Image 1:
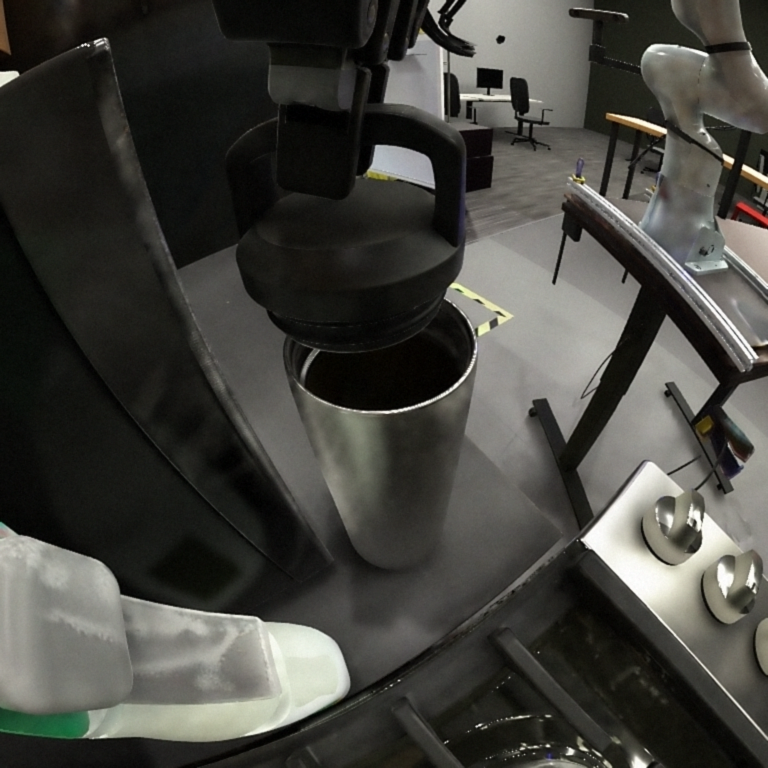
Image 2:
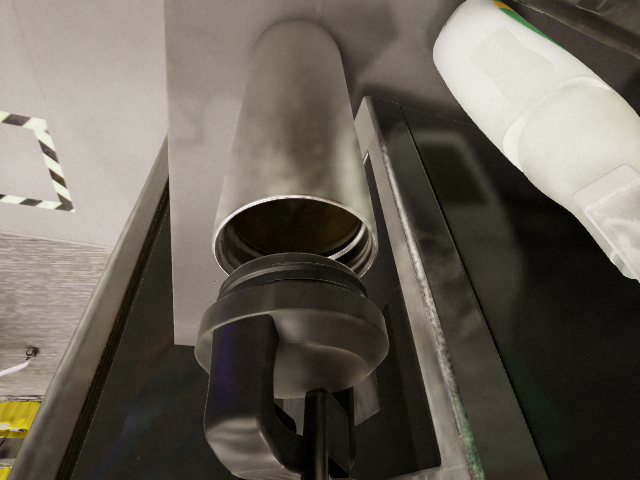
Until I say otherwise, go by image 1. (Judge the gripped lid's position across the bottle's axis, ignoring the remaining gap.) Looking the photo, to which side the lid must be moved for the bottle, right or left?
Right

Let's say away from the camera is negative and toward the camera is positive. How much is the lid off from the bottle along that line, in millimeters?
-9 mm
